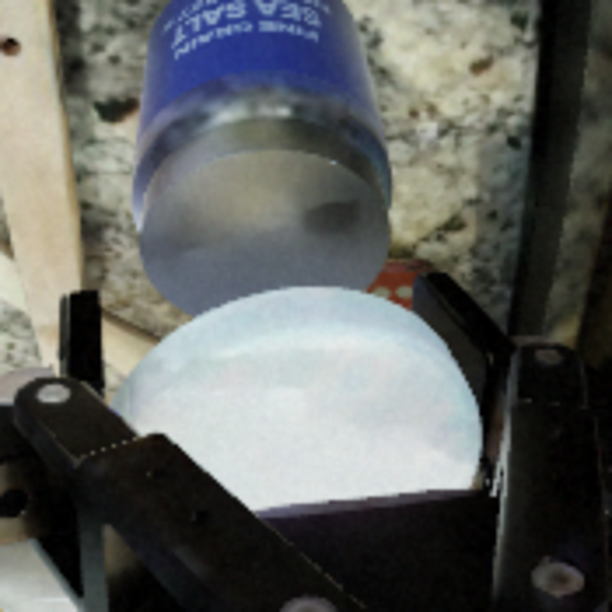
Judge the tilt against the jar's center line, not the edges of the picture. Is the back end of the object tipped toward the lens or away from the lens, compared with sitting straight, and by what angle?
Toward the lens, 17°

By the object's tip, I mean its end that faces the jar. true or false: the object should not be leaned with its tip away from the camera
true

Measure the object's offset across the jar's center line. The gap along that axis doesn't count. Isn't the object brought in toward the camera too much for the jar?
Yes

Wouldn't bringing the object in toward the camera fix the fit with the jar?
No

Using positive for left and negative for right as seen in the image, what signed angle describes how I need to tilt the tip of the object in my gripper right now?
-9°

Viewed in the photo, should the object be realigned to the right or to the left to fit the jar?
Left

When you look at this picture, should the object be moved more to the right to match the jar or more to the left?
left
